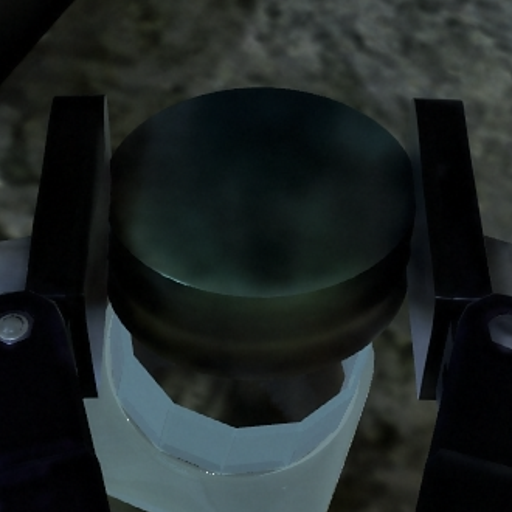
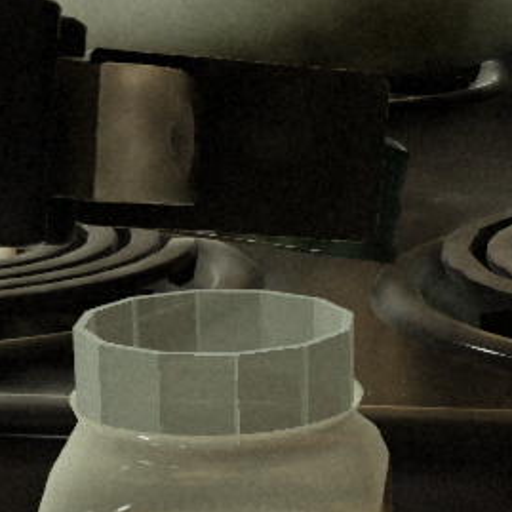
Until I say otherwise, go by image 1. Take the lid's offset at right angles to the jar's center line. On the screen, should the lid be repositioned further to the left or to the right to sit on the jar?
It should be repositioned further to the right.
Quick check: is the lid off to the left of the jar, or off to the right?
It's off to the left.
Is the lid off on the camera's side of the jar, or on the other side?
the other side
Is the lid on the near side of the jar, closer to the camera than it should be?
No
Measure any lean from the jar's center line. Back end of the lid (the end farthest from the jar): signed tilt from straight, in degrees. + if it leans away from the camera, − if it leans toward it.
9.1°
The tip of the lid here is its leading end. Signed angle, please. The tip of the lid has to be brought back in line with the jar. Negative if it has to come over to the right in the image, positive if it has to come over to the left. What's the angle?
12.2°
